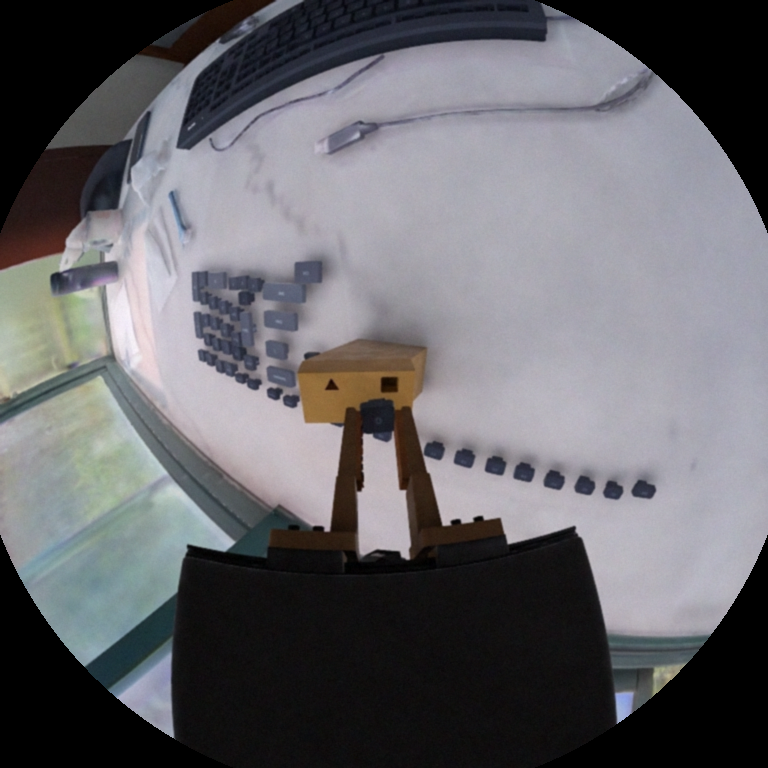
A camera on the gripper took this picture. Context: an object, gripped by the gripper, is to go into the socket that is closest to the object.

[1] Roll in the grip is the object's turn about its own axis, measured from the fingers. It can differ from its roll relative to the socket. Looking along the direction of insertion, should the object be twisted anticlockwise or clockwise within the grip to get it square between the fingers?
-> clockwise
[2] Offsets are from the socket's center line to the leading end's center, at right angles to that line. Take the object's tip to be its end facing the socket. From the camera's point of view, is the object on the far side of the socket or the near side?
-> The far side
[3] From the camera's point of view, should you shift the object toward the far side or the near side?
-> The near side
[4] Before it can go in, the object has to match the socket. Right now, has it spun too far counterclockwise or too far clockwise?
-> counterclockwise
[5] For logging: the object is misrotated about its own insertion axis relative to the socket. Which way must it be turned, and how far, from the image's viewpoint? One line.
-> clockwise 6 degrees
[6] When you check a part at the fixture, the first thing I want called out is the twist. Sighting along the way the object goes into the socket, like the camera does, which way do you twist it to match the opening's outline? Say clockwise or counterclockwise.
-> clockwise
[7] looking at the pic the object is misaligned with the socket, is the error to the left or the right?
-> to the left
